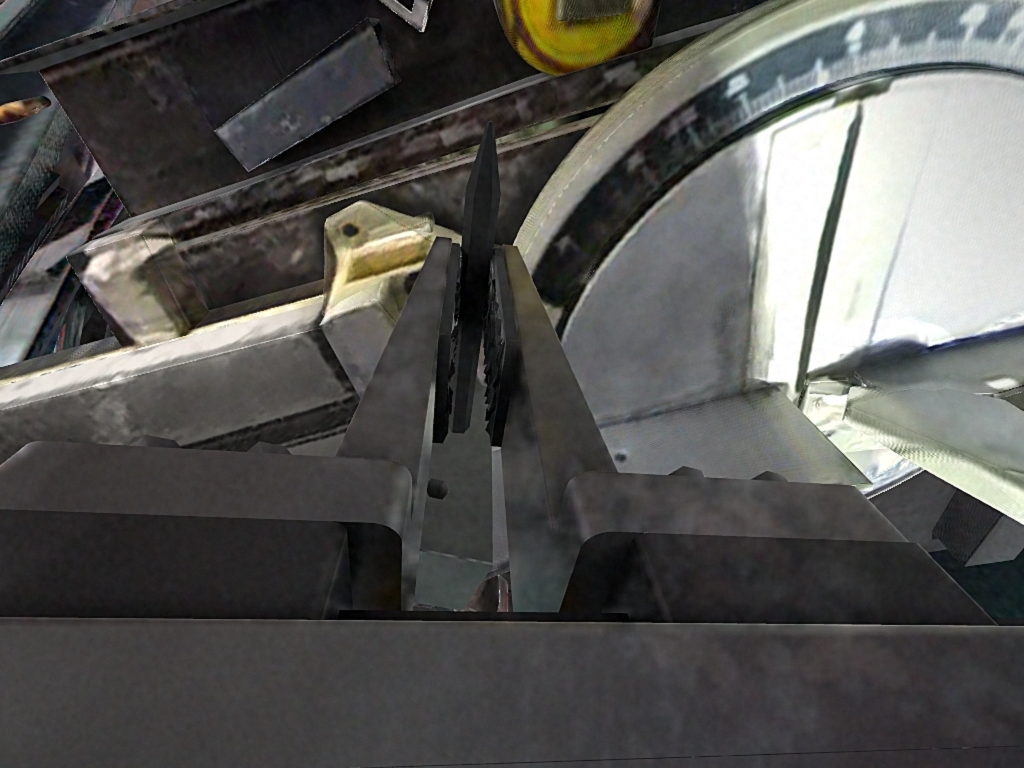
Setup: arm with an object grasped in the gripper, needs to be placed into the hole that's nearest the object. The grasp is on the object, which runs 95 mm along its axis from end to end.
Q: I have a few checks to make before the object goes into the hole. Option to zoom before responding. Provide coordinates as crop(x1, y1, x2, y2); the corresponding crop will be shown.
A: crop(340, 350, 550, 560)
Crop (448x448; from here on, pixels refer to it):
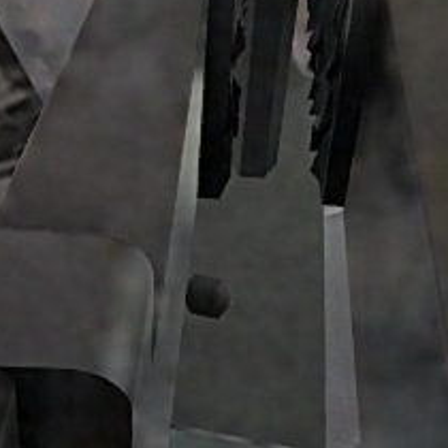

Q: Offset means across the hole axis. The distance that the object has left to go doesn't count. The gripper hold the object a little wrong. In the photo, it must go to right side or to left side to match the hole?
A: Right side

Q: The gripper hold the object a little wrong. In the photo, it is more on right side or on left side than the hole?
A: Left side

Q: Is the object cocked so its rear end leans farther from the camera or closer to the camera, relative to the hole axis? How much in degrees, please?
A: closer, 11°

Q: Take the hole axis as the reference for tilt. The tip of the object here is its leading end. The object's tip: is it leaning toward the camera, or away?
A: away
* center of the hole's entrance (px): (206, 295)
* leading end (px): (252, 162)
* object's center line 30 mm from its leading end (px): (267, 26)
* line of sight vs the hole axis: 42°
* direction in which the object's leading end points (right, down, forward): [-0.15, 0.70, 0.69]
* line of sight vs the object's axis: 40°
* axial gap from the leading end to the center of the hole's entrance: 31.4 mm
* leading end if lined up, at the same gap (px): (264, 175)
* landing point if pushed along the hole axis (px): (195, 283)
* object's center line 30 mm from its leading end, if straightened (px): (319, 19)
